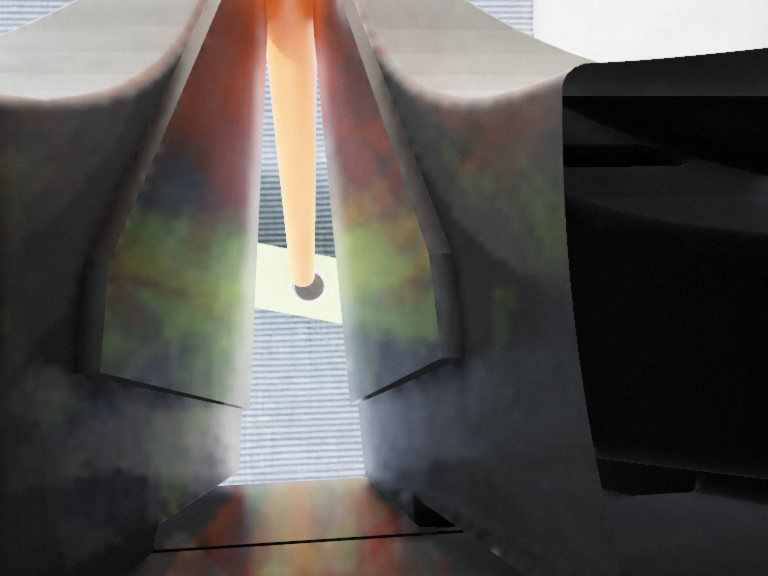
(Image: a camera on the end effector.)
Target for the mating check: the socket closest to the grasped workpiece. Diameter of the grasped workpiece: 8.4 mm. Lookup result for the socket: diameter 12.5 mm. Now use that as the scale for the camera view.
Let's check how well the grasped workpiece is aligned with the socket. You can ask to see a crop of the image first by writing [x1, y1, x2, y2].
[250, 220, 350, 320]
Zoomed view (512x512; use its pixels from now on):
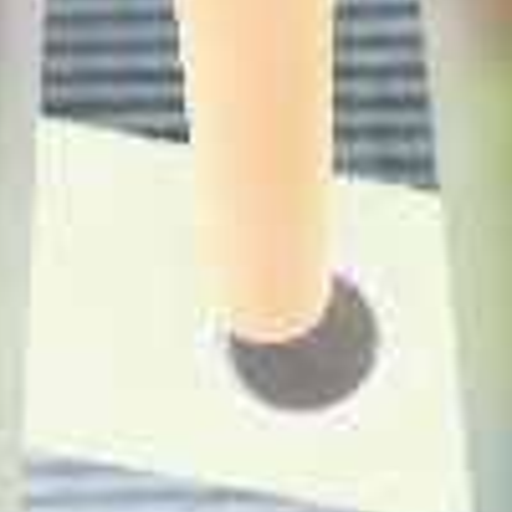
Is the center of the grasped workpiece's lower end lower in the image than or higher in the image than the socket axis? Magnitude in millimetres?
2.5 mm higher
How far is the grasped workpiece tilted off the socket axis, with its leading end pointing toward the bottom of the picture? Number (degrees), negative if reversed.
14.0
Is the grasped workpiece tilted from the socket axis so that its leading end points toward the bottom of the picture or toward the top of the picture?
Down
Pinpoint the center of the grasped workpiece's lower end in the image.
[269, 286]
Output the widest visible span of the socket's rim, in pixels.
168
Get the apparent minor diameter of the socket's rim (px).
166
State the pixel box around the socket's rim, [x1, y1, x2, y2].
[215, 247, 382, 413]
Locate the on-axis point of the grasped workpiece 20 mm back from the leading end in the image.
[265, 199]
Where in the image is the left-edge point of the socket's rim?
[214, 330]
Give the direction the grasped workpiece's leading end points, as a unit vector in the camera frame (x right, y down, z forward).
[-0.10, 0.26, 0.96]
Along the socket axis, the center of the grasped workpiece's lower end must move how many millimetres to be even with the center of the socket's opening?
Unclear from nearly end-on: roughly 0 to 29 mm. A look from the side would help.
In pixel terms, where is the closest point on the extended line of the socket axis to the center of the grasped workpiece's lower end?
[295, 323]
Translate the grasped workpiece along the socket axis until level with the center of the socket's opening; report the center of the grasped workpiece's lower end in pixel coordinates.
[275, 296]
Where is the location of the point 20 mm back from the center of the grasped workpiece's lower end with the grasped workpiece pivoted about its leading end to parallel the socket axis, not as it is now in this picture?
[263, 275]
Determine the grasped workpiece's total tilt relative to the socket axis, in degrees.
14.0
